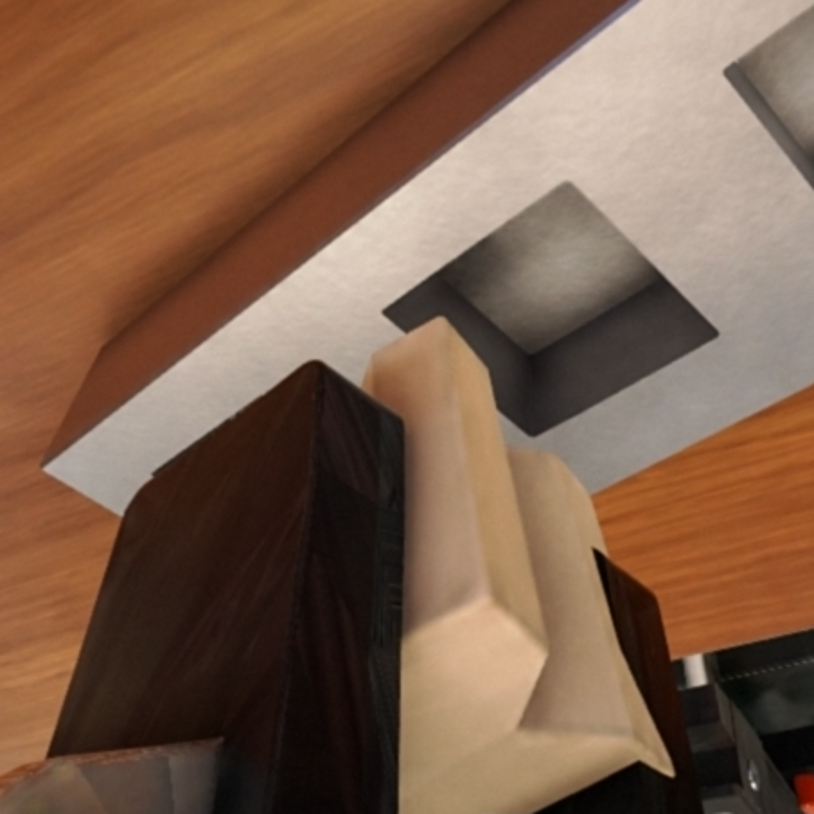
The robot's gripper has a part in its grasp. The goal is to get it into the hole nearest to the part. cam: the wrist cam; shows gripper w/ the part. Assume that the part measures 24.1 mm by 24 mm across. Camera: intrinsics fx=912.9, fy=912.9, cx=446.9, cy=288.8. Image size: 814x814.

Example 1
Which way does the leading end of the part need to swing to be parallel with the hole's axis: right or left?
Right
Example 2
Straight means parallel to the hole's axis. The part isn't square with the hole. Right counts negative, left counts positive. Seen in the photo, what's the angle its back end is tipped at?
-9°
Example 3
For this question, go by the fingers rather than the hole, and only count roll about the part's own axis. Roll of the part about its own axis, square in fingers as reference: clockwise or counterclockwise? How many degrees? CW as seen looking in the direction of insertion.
Clockwise, 11 deg
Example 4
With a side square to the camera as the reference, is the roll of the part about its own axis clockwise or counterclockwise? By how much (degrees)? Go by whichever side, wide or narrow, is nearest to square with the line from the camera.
Counterclockwise, 30 deg
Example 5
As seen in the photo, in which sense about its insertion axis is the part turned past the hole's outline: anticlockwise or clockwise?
clockwise
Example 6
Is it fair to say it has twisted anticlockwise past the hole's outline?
No
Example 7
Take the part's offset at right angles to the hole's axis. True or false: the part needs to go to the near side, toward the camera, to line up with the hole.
False
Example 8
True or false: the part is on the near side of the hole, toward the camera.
True
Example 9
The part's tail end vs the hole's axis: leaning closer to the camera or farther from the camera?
Closer
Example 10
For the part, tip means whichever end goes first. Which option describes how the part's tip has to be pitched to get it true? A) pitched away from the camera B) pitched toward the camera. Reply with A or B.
B
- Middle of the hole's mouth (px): [549, 323]
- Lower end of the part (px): [398, 474]
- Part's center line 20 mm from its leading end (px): [415, 699]
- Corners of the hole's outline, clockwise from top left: [378, 311], [570, 176], [721, 335], [533, 439]
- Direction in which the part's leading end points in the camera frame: [-0.10, -0.56, 0.82]
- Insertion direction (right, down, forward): [0.06, -0.62, 0.78]
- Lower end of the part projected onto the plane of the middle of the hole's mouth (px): [423, 277]
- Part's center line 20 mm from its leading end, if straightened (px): [368, 711]
